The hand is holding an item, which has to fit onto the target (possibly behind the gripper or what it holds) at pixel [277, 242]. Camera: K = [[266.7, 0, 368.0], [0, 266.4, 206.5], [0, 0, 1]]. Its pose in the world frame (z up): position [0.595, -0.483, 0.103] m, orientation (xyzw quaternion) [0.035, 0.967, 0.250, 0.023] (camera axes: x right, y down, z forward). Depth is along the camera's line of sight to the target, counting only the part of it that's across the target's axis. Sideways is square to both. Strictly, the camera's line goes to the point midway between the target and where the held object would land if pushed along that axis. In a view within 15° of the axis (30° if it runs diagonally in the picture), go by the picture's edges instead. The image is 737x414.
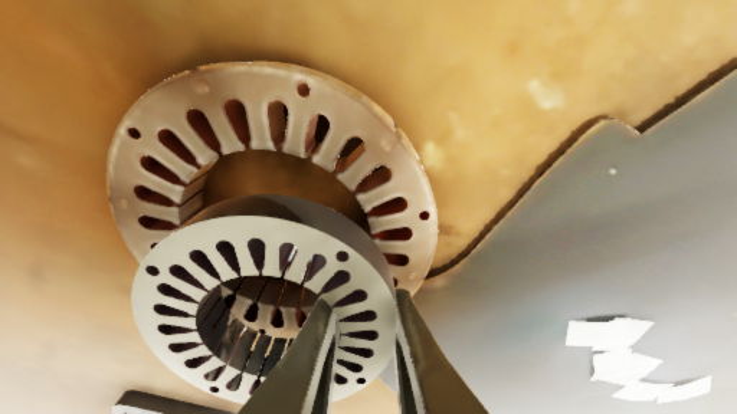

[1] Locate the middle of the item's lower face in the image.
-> (284, 295)
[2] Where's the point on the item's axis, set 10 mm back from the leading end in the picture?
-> (276, 315)
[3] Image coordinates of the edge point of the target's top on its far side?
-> (239, 331)
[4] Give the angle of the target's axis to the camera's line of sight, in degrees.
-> 41
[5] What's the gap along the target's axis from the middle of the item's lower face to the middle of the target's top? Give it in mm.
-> 12.7 mm
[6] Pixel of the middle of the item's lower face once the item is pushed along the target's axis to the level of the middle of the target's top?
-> (293, 273)
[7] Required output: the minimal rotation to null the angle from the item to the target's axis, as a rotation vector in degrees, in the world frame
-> [-4, 2, 0]
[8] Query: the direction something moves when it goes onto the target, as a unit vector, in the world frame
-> [0.00, 0.00, -1.00]
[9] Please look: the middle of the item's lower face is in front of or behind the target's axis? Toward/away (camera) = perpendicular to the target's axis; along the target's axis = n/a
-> Behind
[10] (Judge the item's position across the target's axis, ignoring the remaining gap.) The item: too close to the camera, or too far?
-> Too far
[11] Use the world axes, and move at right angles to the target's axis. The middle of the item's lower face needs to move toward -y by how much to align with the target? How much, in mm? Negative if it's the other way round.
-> 17.0
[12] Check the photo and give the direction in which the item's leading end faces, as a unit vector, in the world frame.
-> [0.04, 0.07, -1.00]
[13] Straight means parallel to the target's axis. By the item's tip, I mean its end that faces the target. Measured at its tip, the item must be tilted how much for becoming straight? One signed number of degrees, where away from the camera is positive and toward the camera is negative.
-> -5°
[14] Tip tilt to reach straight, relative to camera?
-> 5° toward the camera.
